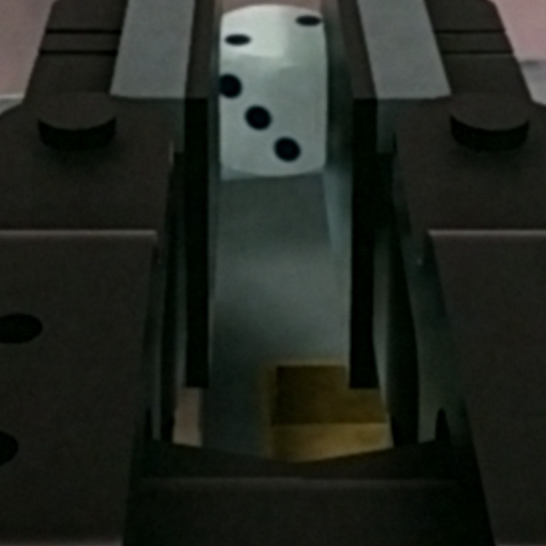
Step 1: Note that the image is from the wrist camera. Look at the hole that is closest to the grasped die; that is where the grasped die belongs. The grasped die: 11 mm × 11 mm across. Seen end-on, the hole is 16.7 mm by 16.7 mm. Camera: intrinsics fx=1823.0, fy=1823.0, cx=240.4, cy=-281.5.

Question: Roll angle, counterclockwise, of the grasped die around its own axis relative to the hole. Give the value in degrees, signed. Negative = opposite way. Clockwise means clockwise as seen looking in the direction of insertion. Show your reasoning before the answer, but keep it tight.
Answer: Across its leading end, its midline runs from (212, 138) to (334, 153)
Matched to the hole, that would run from (210, 146) to (336, 144)
So it's rolled about 16° clockwise
Final answer: -16

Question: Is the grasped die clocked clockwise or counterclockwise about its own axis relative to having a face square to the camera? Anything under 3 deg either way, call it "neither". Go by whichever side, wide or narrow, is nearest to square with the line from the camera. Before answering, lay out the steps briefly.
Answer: Across its leading end, its midline runs from (212, 138) to (334, 153)
Square to the camera, that would run from (210, 145) to (336, 146)
So it's rolled about 13° clockwise
Final answer: Clockwise

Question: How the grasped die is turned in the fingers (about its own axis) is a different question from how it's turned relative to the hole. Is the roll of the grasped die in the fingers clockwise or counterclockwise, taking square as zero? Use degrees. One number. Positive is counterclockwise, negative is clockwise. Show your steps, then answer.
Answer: Across its leading end, its midline runs from (212, 138) to (334, 153)
Square in the fingers, that would run from (210, 145) to (336, 145)
So it's rolled about 14° clockwise
Final answer: -14

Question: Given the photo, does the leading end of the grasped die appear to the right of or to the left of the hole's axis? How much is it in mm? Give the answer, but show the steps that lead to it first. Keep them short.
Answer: Leading end at (273, 145), hole at (362, 421)
Gap along the axis ≈ 27.8 mm
Pushed straight in, it lands at (269, 419)
Its miss has a component of 92.7 px left
Scale that way ≈ 10.98 px/mm
Offset = 92.7 / 10.98 = 8.4 mm
Final answer: Left, 8.4 mm
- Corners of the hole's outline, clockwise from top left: (266, 366), (441, 363), (467, 482), (275, 484)
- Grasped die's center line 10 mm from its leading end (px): (273, 40)
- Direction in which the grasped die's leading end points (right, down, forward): [0.00, 0.96, 0.27]
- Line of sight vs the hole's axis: 53 deg
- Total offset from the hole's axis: 8.5 mm
